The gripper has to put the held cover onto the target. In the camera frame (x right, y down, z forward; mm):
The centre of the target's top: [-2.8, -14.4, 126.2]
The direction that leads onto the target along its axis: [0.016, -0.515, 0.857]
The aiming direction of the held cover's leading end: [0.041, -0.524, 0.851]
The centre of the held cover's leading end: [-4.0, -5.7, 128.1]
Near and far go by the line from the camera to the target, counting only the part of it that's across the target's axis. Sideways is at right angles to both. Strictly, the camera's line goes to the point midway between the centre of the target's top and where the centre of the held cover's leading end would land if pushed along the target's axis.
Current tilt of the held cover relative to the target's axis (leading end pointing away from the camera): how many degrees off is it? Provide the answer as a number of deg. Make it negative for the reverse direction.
-1

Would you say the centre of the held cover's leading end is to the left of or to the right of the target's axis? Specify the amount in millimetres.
left, 0.4 mm

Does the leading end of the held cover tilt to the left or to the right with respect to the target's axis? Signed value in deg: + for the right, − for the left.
1

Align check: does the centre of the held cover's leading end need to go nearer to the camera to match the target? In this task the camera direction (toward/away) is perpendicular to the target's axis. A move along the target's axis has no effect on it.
yes
